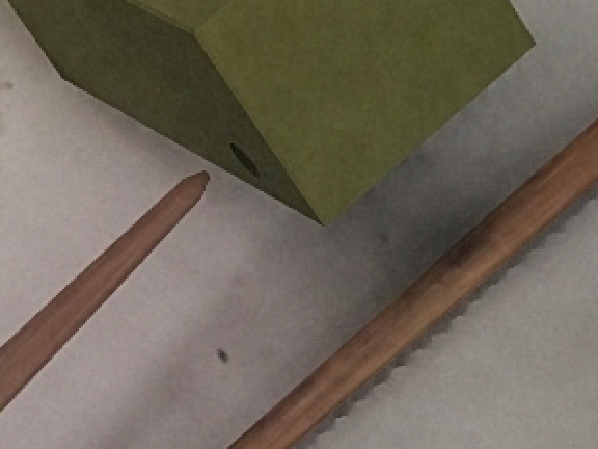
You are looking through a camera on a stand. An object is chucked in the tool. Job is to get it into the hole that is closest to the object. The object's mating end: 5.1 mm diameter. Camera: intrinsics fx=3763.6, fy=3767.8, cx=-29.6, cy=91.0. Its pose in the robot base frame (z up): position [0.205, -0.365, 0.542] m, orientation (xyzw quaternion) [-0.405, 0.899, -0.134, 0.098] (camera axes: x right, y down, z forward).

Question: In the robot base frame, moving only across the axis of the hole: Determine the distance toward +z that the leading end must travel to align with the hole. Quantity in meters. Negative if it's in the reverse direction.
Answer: 0.0007

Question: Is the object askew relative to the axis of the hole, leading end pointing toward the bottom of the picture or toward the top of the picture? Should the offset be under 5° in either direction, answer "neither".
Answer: neither

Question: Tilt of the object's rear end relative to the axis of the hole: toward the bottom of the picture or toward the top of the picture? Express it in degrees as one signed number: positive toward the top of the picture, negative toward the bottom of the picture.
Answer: -4

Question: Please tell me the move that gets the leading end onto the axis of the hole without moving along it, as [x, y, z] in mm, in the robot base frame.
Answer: [-2.3, 0.0, 0.7]

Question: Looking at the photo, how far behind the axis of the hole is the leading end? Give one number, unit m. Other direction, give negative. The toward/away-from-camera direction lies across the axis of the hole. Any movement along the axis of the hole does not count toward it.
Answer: 0.0012

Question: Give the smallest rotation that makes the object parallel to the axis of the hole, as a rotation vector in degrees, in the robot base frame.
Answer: [-11, 0, -6]

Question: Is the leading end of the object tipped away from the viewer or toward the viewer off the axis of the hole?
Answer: away

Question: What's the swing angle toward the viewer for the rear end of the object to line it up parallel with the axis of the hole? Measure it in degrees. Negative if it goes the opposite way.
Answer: -12

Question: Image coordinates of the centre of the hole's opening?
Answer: (245, 160)

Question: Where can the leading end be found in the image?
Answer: (206, 174)

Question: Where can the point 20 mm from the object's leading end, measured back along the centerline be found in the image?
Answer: (108, 271)

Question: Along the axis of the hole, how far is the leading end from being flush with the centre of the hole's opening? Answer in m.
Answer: 0.0050 m

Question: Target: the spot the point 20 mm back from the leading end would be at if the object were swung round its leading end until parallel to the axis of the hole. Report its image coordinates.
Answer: (96, 269)

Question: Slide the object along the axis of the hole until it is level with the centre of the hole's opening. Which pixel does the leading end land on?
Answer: (234, 150)
